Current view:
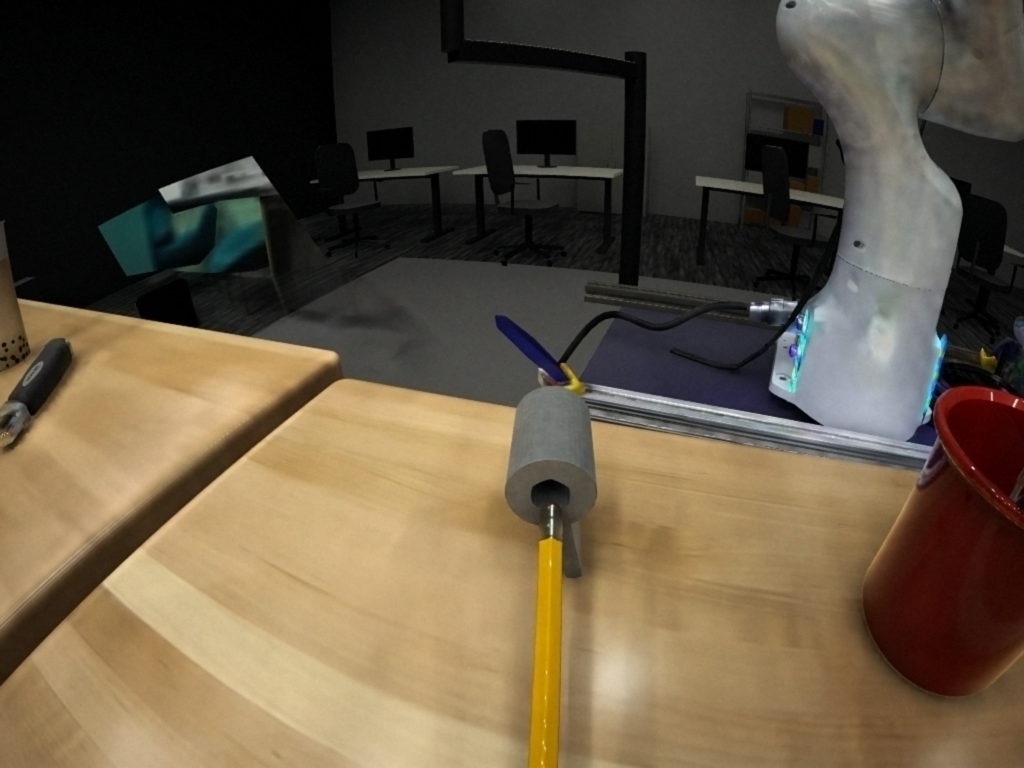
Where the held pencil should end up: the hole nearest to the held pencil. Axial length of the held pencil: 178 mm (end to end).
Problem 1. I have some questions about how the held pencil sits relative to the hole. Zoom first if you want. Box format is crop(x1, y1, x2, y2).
crop(500, 440, 650, 590)
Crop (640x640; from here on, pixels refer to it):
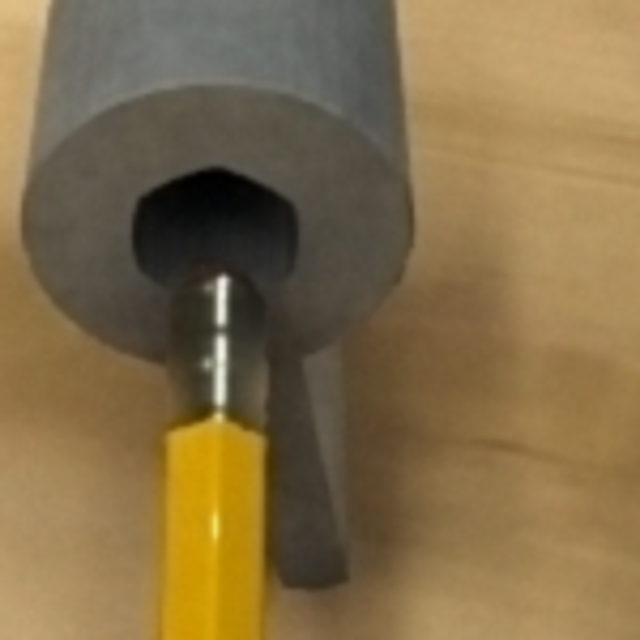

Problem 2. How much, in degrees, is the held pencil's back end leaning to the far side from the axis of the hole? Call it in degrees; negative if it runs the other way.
7.7

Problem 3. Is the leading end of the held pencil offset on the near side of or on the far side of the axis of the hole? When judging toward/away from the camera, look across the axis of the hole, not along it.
Far side

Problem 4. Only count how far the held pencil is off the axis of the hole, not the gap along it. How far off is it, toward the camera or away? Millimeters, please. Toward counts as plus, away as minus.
-3.3 mm

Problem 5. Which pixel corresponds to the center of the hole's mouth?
[217, 236]

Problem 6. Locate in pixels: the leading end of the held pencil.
[217, 287]

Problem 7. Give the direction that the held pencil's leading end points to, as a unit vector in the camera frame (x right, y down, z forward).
[0.07, -0.60, 0.80]

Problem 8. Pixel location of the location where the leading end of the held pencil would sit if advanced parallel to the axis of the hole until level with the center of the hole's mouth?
[218, 268]
